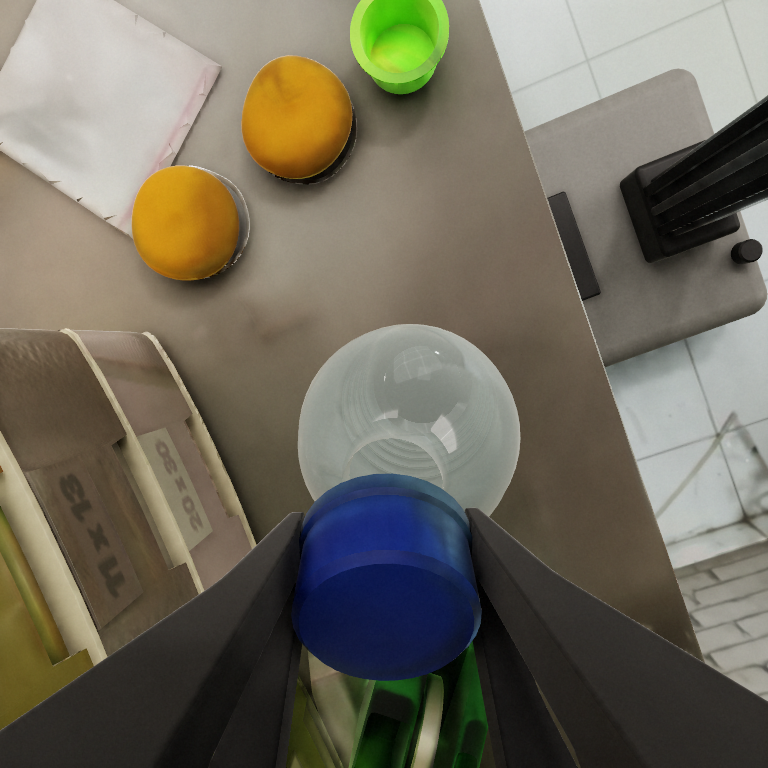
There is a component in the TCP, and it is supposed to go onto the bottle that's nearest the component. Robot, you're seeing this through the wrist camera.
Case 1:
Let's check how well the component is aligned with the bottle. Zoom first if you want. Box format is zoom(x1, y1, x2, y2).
zoom(220, 340, 550, 670)
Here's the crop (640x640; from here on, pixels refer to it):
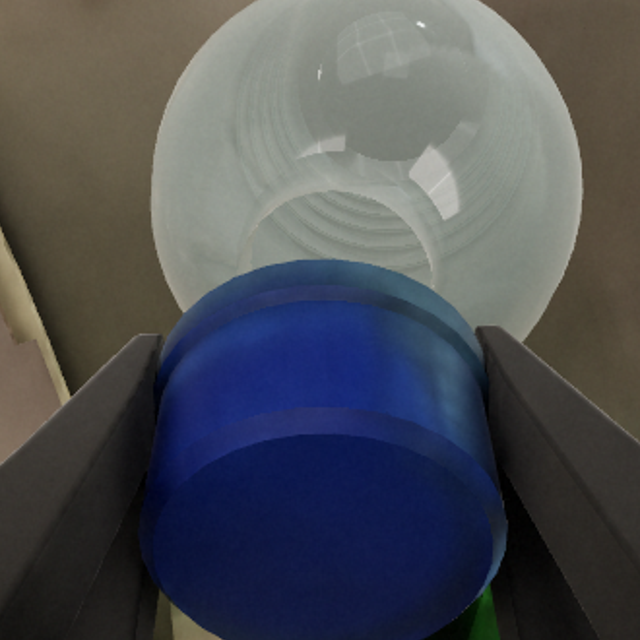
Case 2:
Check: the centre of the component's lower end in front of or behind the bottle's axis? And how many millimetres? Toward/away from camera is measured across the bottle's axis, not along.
behind, 4 mm
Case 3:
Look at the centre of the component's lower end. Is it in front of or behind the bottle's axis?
behind
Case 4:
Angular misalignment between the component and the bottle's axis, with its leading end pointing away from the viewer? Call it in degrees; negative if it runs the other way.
-21
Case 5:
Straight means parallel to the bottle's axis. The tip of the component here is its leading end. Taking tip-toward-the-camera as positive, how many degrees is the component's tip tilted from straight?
21 degrees
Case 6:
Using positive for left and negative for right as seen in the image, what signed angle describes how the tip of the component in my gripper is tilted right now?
11°
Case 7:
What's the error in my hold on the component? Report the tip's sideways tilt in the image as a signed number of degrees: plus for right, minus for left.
-11°
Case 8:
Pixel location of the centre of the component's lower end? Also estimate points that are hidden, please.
[321, 391]
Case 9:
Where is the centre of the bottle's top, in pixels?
[334, 288]
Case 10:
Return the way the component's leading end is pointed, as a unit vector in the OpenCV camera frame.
[0.00, -0.47, 0.88]
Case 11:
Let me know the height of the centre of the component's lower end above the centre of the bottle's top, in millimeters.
25 mm
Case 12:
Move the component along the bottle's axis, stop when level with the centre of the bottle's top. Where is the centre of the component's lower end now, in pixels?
[339, 318]
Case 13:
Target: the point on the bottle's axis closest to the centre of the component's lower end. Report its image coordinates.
[315, 355]
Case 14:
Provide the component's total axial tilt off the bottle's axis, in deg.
24 degrees
